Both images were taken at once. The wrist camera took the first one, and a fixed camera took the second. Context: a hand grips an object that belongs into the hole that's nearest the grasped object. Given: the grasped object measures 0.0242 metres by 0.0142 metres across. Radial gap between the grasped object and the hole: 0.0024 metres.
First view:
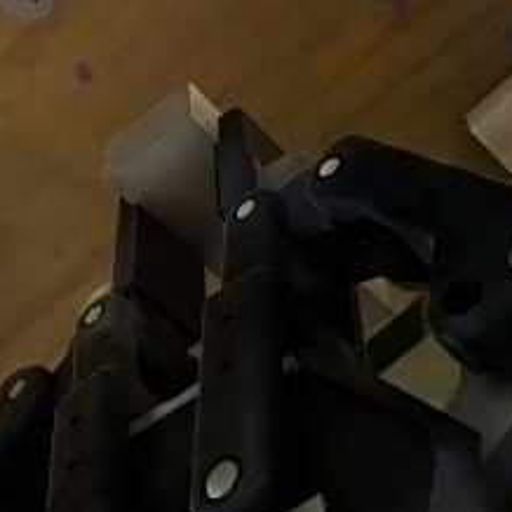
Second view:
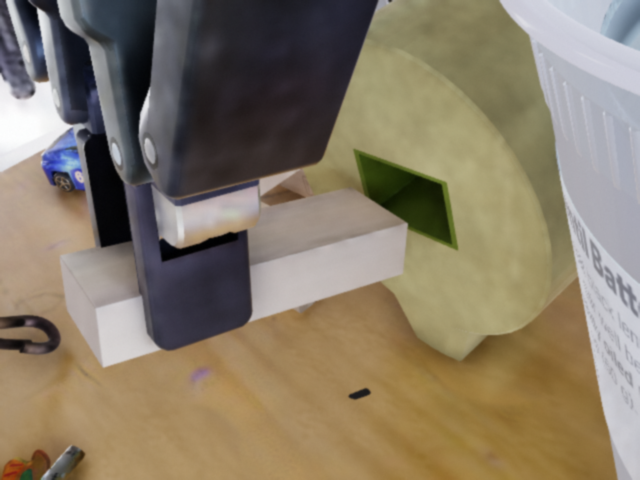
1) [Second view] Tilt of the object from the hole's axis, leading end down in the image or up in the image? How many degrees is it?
down, 19°
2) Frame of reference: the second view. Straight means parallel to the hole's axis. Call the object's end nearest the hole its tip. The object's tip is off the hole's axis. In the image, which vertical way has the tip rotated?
Down
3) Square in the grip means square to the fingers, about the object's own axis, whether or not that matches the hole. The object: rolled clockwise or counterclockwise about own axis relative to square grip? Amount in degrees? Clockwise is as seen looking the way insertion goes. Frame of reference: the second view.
clockwise, 2°
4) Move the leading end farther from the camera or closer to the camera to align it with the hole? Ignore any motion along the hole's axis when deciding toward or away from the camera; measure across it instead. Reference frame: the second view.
closer
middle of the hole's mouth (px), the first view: [380, 351]
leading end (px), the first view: [350, 318]
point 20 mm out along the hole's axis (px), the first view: [323, 300]
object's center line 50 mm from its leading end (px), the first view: [223, 201]
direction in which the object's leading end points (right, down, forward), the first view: [0.61, 0.62, 0.50]
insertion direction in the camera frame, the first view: [0.72, 0.67, 0.17]
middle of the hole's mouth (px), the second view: [404, 198]
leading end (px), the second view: [376, 229]
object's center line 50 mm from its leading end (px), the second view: [195, 278]
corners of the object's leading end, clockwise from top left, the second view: [351, 186], [408, 222], [403, 274], [348, 234]
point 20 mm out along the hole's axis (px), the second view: [350, 241]
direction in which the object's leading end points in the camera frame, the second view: [0.84, -0.23, 0.49]
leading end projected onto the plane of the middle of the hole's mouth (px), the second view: [405, 206]
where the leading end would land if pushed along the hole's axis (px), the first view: [380, 345]
